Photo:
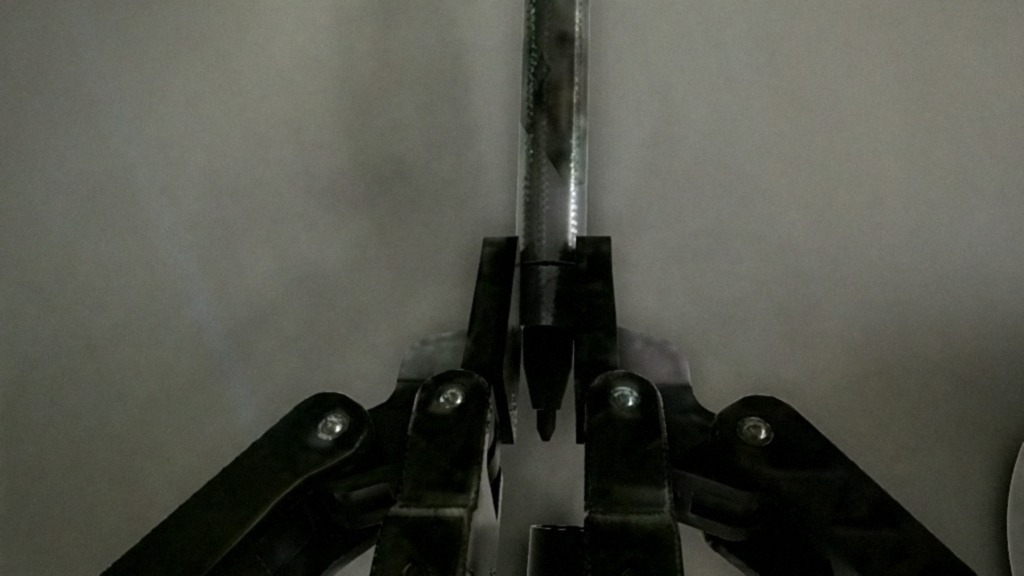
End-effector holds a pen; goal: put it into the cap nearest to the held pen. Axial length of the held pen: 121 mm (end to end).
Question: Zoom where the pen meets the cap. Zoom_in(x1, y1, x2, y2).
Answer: zoom_in(310, 266, 620, 576)
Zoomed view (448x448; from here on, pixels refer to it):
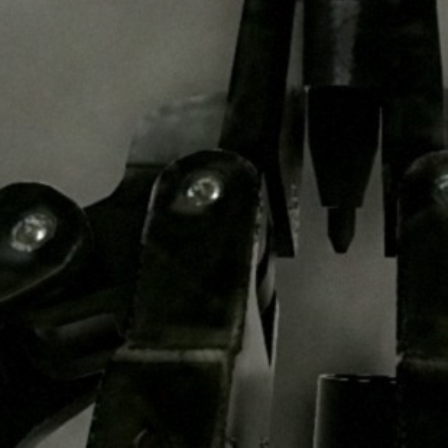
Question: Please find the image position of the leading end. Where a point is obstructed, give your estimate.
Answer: (340, 254)
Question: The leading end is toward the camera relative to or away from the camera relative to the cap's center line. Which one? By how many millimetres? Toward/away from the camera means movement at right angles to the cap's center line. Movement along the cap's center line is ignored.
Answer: Can't tell exactly from this view: probably between 13.0 mm toward and 3.0 mm away. I'd look again from closer, or from another side.
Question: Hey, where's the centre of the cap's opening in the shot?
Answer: (375, 378)
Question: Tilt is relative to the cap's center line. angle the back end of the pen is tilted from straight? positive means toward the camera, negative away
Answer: +7.8°
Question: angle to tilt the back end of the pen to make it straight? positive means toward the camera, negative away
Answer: -7.8°
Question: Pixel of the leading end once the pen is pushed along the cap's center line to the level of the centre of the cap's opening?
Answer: (337, 376)
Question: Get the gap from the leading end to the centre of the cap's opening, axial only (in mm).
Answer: 16.6 mm
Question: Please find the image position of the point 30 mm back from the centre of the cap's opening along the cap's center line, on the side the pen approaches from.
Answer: (378, 163)
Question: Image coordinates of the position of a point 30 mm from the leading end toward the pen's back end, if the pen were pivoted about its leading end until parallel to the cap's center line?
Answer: (346, 54)
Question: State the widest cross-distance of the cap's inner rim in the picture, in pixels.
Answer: 99 px
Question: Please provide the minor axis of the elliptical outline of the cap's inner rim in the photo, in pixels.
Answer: 5 px
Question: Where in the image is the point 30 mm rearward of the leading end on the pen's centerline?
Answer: (345, 48)
